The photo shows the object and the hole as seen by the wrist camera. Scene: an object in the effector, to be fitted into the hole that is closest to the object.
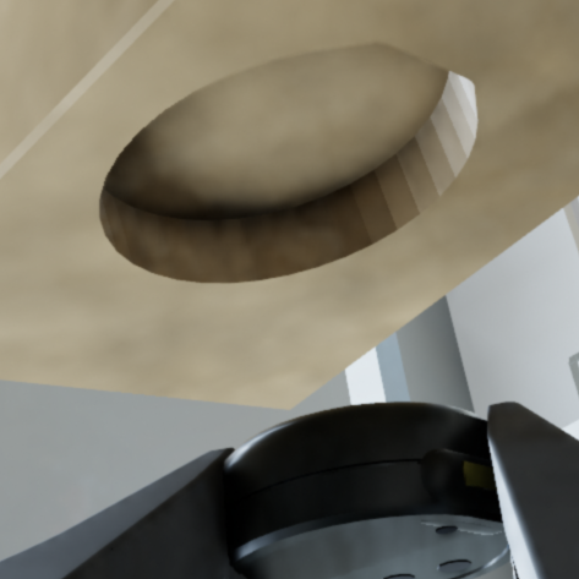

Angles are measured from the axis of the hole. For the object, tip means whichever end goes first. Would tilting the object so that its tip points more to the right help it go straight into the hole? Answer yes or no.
no
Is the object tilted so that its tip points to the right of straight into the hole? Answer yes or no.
yes
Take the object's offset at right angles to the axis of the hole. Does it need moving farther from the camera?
No.
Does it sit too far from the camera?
Yes.
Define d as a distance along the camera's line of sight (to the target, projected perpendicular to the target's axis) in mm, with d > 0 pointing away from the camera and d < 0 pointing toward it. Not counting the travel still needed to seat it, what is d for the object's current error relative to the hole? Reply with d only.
21
